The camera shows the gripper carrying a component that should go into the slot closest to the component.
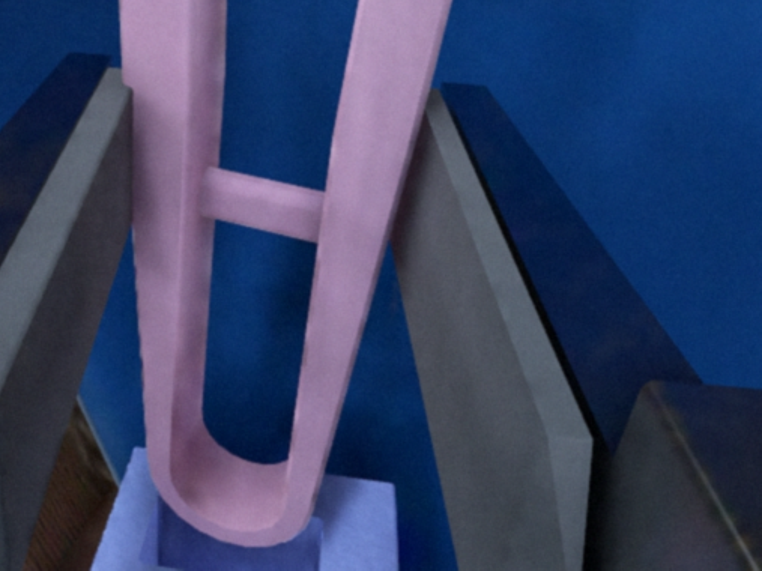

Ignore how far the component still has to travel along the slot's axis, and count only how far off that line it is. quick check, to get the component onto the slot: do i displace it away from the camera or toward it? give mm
away from the camera, 2.0 mm
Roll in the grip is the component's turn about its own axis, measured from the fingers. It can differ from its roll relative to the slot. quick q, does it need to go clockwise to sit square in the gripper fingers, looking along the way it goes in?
no
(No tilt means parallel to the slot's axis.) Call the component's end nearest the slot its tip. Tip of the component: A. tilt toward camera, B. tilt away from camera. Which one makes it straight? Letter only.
A
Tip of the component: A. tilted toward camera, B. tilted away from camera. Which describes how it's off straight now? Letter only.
B
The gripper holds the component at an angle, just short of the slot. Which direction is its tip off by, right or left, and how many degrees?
Left, 2 degrees
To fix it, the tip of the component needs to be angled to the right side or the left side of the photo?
It needs to be angled to the right side.
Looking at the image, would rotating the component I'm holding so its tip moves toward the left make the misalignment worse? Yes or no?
Yes
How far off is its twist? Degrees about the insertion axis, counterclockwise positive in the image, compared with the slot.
-9
